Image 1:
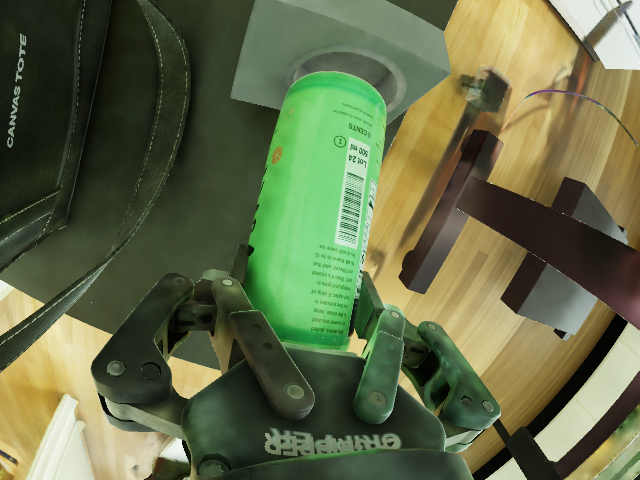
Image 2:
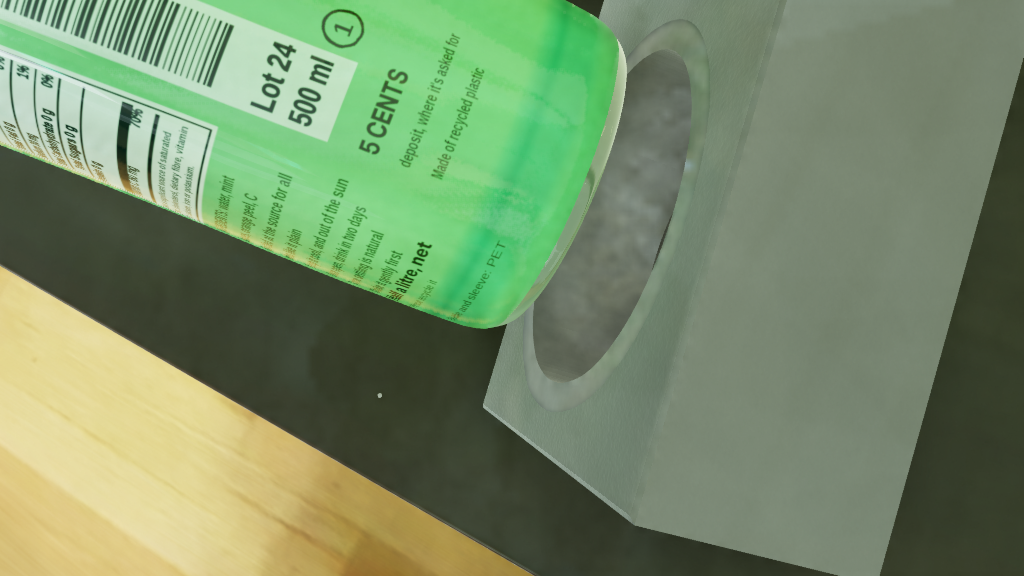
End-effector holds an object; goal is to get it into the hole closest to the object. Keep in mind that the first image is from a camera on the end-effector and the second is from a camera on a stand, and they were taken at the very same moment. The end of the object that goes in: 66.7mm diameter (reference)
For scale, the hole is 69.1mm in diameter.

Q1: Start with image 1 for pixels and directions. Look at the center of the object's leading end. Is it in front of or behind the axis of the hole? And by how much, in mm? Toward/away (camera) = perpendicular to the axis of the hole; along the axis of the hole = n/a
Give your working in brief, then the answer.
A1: Image 1: leading end at (337, 99), hole at (345, 88)
Image 2: leading end at (560, 189), hole at (601, 217)
Let g be the gap along the axis, d the offset away from image 1's camera, and s the offset to the right in image 1
s ≈ -4.5 mm
In image 1 it looks 8.2 mm out along the axis: 0.77 g + 0.64 d + 0.01 s = 8.2
In image 2 it looks 9.6 mm out along the axis: 0.95 g + 0.27 d - 0.16 s = 9.6
Solving: g = 8.6 mm, d = 2.5 mm
Answer: behind, 2.5 mm
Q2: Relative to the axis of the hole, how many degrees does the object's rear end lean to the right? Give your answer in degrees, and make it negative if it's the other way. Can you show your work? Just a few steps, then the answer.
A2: Leading end at (337, 99)
50 mm back along its center line: (323, 165)
If it were straight, that would be at (330, 166)
The difference has a component of 7.0 px to the left
At about 1.69 px/mm, that's 7.0 / 1.69 = 4.1 mm
Its rear end leans asin(4.1 / 50) = 5° that way, so its leading end points to the right
Answer: -5
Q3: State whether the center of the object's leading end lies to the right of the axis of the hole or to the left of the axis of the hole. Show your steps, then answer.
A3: Leading end at (337, 99), hole at (345, 88)
Gap along the axis ≈ 8.7 mm
Pushed straight in, it lands at (338, 89)
Its miss has a component of 6.7 px to the left
Scale that way ≈ 1.5 px/mm
Offset = 6.7 / 1.5 = 4.5 mm
Answer: left
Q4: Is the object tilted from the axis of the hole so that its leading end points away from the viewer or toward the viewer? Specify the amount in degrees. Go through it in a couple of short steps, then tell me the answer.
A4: If it were straight, the object would be seen about 53° from end-on
It's seen about 53° from end-on
Its rear end leans 53 - 53 = 0°
Answer: 0°
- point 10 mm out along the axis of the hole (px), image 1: (344, 99)
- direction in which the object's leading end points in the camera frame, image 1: [0.18, -0.97, 0.19]
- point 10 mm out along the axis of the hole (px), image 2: (556, 201)
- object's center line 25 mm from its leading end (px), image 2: (447, 141)
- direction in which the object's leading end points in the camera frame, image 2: [0.91, 0.36, 0.21]
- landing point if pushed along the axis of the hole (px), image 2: (598, 202)
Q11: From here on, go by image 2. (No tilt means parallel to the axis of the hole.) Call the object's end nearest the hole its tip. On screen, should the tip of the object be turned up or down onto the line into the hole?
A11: up
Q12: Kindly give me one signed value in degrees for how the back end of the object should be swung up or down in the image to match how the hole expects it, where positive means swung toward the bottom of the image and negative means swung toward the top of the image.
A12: +4°
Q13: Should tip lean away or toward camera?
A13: away
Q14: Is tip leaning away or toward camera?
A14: toward
